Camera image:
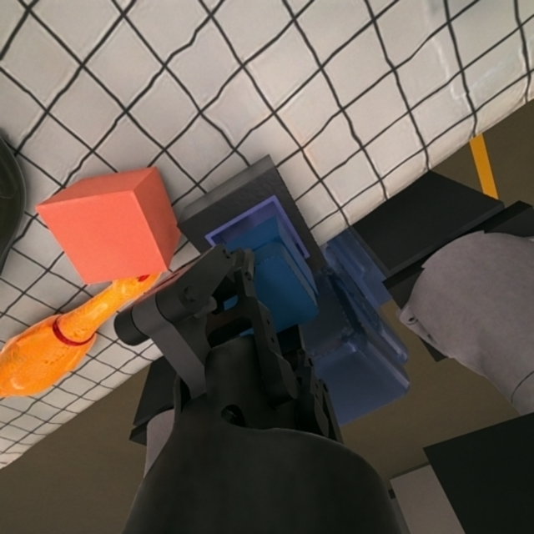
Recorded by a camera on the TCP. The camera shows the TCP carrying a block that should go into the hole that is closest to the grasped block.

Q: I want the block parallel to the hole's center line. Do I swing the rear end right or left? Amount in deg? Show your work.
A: Leading end at (263,261)
50 mm back along its center line: (264,297)
If it were straight, that would be at (269,300)
The difference has a component of 4.6 px left
At about 1.43 px/mm, that's 4.6 / 1.43 = 3.2 mm
Its rear end leans asin(3.2 / 50) = 4° that way, so its leading end points right
=> Right, 4 degrees

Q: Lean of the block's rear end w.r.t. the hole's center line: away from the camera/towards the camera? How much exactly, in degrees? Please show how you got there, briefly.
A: If it were straight, the block would be seen about 33° from end-on
It's seen about 30° from end-on
Its rear end leans 33 - 30 = 3° towards the camera, so its leading end points away from the camera
=> Towards, 3 degrees

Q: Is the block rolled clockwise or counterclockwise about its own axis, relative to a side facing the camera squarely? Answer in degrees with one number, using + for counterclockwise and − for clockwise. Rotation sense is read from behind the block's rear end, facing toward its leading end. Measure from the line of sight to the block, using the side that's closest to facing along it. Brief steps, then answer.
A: Across its leading end, its midline runs from (233,277) to (294,244)
Square to the camera, that would run from (227,262) to (298,260)
So it's rolled about 30° counterclockwise
=> 30

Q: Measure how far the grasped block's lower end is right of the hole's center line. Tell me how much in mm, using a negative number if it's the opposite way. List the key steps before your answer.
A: Leading end at (263,261), hole at (259,246)
Gap along the axis ≈ 24.7 mm
Pushed straight in, it lands at (260,247)
Its miss has a component of 1.0 px right
Scale that way ≈ 1.08 px/mm
Offset = 1.0 / 1.08 = 0.9 mm
=> 0.9

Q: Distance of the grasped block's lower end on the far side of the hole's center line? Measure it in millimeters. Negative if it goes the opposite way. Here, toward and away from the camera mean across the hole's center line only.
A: 0.7

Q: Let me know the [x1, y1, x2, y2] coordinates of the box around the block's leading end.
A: [212, 214, 311, 300]

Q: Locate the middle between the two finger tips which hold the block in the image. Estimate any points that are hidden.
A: (263,293)

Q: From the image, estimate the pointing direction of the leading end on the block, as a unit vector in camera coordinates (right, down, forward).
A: [-0.03, -0.52, 0.85]

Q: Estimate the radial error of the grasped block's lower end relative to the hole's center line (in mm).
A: 1.2 mm
